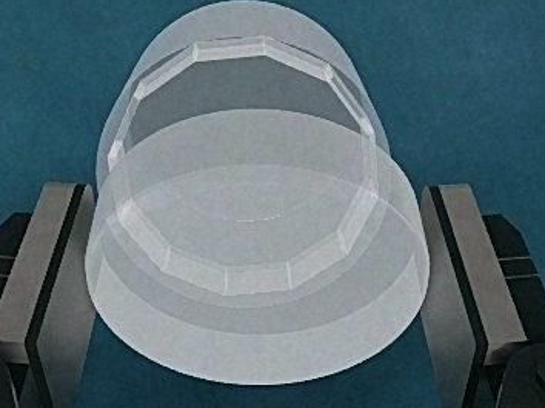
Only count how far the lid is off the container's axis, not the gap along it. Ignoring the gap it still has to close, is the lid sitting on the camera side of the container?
No
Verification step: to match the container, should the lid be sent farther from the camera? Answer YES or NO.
NO
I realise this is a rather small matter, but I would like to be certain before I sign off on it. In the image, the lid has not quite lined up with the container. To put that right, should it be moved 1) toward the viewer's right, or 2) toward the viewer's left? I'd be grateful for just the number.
2
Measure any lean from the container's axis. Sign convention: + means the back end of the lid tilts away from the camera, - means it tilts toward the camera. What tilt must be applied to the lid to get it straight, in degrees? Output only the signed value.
-19
